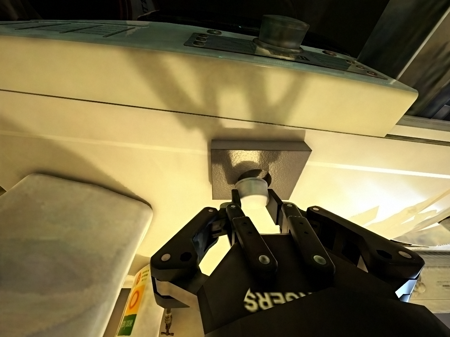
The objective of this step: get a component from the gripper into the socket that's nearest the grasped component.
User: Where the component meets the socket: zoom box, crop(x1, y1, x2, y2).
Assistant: crop(200, 140, 300, 240)
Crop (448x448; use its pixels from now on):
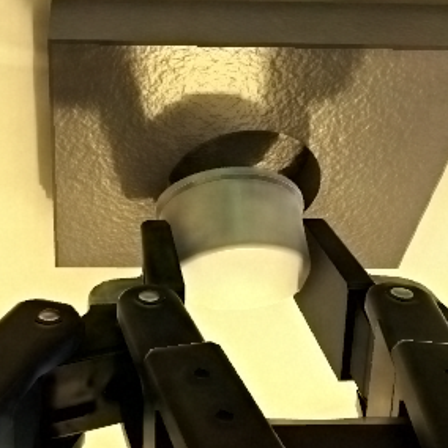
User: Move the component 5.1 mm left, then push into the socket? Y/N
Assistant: No. That move goes the wrong way. Swing the component's back end 3.9 degrees right and 11.1 degrees towards the camera, pivoting on its leading end. Shift the component 5.1 mm right. Then push it straight in.
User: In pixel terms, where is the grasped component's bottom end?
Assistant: (227, 208)
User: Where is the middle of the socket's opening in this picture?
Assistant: (243, 188)
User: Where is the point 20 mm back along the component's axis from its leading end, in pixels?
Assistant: (237, 279)
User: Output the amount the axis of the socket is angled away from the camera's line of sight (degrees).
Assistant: 45.9 degrees
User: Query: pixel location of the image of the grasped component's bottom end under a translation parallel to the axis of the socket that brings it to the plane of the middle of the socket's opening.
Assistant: (224, 191)
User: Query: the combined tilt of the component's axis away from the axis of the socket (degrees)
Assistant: 11.7 degrees
